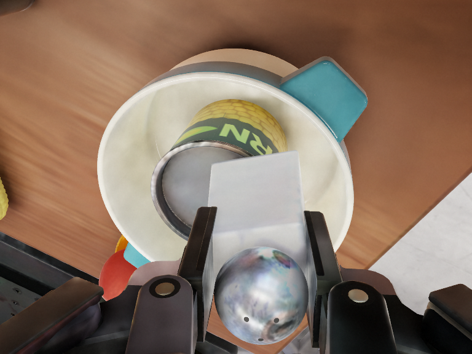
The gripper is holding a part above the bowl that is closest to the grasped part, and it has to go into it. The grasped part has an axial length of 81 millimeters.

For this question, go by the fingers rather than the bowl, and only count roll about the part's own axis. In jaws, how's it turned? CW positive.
-11°

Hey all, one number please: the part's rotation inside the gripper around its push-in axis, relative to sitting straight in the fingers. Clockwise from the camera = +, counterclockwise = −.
-11°

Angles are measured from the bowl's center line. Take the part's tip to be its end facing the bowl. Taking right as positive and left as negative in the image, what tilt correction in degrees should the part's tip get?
5°

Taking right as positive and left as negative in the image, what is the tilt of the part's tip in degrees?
-5°

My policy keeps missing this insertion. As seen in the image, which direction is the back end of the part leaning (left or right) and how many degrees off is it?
Right, 5 degrees

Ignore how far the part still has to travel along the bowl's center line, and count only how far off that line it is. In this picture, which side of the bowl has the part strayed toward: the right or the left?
It has strayed toward the right.

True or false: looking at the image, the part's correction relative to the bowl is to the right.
False

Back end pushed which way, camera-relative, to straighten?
Away from the camera.

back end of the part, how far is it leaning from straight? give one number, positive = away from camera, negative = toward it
-11°

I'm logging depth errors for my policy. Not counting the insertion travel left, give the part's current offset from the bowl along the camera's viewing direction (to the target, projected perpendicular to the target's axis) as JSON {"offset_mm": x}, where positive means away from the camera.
{"offset_mm": -19.6}

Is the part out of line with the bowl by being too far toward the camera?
Yes

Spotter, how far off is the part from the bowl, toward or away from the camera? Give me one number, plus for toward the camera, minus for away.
+19.6 mm
